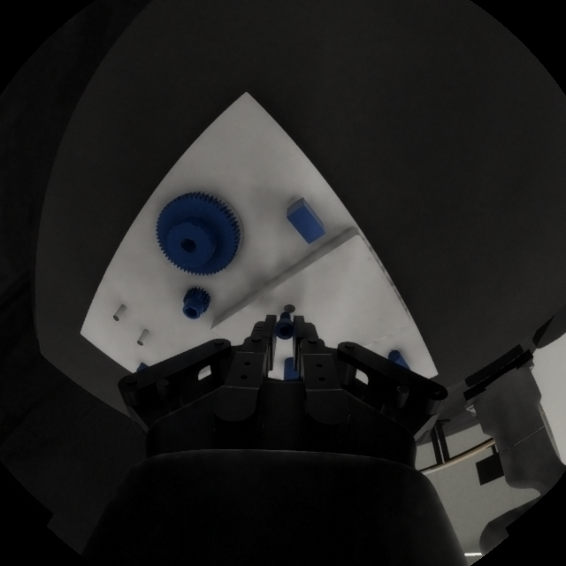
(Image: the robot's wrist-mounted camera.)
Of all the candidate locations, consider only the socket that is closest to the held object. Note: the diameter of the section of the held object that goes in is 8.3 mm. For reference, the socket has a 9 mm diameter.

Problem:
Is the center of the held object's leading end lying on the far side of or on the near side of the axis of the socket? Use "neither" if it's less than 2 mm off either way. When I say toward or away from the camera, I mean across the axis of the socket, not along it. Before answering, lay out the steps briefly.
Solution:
Leading end at [285, 316], socket at [289, 308]
Gap along the axis ≈ 4.1 mm
Pushed straight in, it lands at [285, 313]
Its miss has a component of 4.4 px to the far side
Scale that way ≈ 0.92 px/mm
Offset = 4.4 / 0.92 = 4.8 mm
Answer: far side

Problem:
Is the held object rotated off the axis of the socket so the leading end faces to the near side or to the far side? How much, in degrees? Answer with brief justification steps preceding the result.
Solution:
If it were straight, the held object would be seen about 45° from end-on
It's seen about 21° from end-on
Its rear end leans 45 - 21 = 24° to the near side, so its leading end points to the far side
Answer: 24 deg to the far side
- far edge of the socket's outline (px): [289, 313]
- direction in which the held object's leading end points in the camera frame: [0.03, -0.21, 0.98]
